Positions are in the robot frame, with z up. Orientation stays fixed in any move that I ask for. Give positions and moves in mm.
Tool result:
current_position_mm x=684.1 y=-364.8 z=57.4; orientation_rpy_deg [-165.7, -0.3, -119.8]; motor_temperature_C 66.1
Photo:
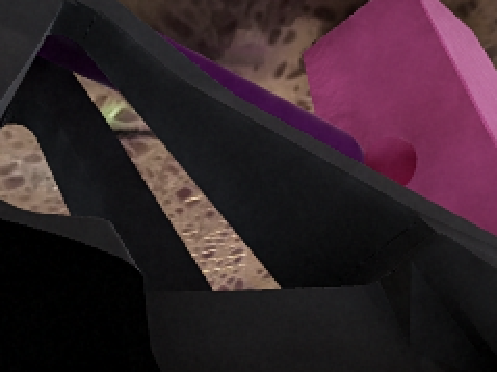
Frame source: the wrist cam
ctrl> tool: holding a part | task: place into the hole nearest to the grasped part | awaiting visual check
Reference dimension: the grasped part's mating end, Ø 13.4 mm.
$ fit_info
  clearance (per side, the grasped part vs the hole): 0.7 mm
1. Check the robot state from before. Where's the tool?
x=684.1 y=-364.8 z=57.4
